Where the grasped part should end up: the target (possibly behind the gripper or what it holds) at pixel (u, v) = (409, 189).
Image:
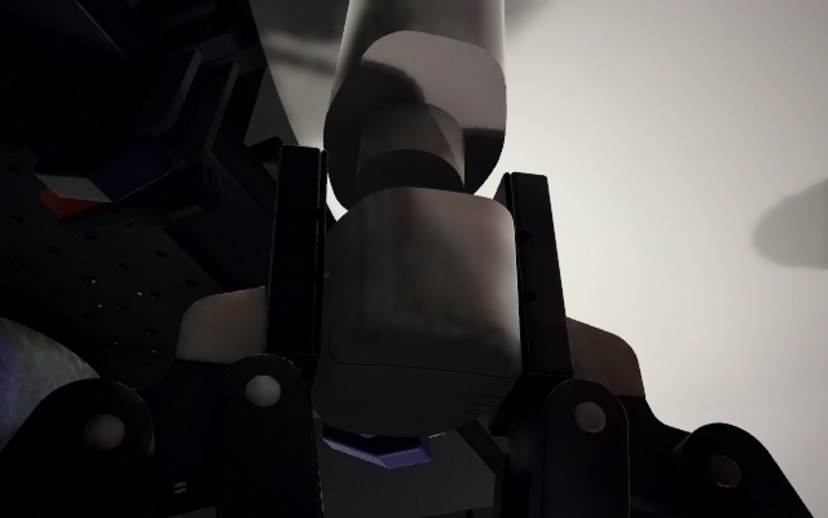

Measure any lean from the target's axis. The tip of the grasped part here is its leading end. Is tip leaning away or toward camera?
toward

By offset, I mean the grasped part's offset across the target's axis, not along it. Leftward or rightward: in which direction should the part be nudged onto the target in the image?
Leftward

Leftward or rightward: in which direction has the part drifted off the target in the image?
Rightward

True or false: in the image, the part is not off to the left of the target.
True

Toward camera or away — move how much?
3 mm toward the camera.

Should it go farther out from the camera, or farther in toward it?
Farther in toward the camera, 3 mm.

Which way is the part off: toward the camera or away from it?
Away from the camera, 3 mm.

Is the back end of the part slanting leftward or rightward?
It slants rightward.
